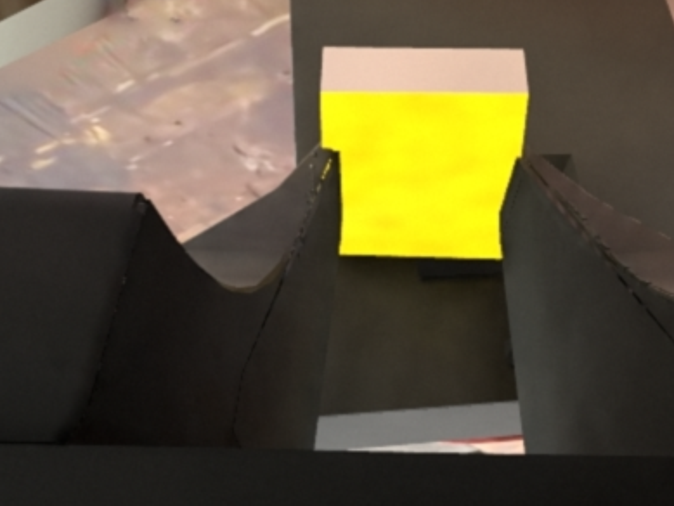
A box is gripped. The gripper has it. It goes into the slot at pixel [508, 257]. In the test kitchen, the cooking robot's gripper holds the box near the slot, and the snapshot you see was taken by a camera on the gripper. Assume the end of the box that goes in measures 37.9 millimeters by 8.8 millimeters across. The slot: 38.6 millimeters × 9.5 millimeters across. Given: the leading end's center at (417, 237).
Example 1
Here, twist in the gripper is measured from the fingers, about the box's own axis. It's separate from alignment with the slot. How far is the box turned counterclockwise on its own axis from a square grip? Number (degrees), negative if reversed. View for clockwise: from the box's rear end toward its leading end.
2

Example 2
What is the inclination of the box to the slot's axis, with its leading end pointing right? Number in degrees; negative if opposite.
1

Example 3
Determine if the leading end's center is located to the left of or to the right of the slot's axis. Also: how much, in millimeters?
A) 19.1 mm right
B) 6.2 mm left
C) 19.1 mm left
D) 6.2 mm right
C

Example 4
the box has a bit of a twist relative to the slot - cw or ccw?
cw

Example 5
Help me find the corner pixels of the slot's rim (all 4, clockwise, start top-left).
(414, 240), (591, 233), (601, 273), (419, 282)

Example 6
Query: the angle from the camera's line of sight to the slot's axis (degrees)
31 degrees

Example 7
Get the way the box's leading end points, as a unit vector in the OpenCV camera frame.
[-0.13, 0.53, 0.84]

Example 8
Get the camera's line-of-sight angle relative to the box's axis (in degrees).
30 degrees

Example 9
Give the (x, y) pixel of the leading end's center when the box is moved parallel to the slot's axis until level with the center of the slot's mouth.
(417, 238)

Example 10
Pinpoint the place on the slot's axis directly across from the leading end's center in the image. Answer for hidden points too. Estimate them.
(508, 255)
